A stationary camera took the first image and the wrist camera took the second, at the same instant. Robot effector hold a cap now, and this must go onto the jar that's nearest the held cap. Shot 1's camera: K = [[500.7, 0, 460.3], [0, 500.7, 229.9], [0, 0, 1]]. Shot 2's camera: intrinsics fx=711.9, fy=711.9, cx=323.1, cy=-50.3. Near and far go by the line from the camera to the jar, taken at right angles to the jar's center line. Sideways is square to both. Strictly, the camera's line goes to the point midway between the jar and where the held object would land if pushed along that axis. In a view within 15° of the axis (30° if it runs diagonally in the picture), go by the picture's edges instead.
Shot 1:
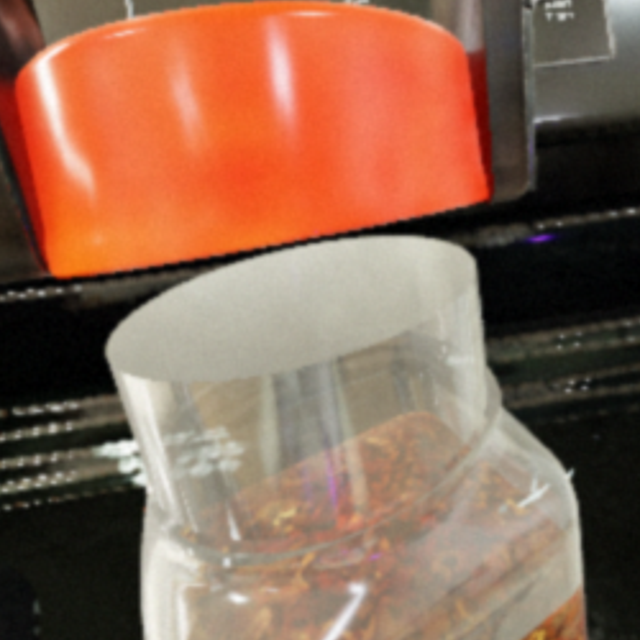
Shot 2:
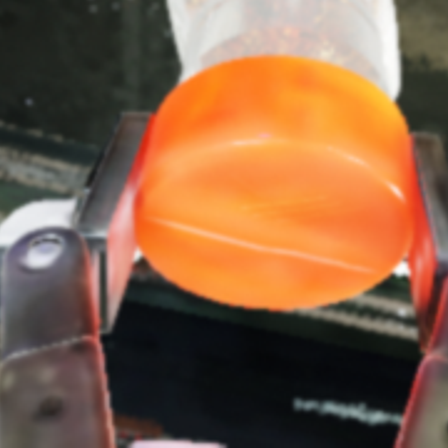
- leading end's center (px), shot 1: [298, 233]
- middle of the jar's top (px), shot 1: [307, 285]
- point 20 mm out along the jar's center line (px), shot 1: [279, 149]
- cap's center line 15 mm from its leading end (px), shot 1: [279, 129]
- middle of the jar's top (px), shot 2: [283, 122]
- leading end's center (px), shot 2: [280, 146]
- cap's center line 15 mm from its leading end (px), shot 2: [276, 206]
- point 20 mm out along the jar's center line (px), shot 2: [279, 186]
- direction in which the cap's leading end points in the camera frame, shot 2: [0.01, -0.58, 0.82]
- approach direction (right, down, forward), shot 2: [-0.02, -0.42, 0.91]
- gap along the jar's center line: 8 mm
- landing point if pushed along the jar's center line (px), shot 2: [281, 123]
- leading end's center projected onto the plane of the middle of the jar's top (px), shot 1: [309, 284]
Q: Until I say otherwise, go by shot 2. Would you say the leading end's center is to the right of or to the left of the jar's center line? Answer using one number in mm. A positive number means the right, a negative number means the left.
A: 0
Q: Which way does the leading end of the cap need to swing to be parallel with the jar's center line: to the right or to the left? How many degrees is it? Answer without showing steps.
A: left, 1.2°
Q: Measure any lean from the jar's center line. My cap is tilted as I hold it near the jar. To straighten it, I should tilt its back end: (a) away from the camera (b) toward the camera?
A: b
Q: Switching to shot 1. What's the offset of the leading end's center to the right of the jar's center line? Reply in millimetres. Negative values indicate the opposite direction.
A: 0
